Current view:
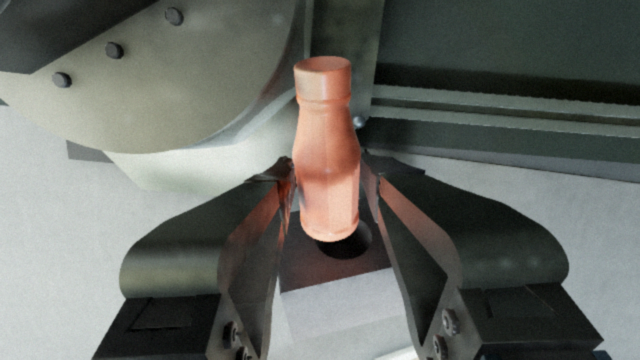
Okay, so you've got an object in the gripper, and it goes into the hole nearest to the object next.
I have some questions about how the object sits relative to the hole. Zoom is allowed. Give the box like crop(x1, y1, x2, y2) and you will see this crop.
crop(140, 0, 480, 340)
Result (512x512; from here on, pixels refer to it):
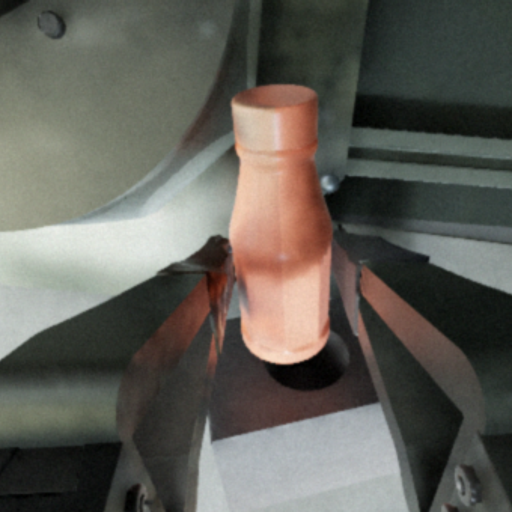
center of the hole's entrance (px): (305, 354)
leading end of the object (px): (285, 331)
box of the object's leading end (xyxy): [242, 302, 328, 366]
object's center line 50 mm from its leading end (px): (278, 198)
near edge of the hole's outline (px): (307, 390)
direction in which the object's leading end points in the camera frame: [0.06, 0.78, 0.62]

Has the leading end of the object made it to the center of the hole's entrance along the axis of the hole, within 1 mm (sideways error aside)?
no
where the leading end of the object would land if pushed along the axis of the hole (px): (286, 354)
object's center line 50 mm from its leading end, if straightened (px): (279, 198)
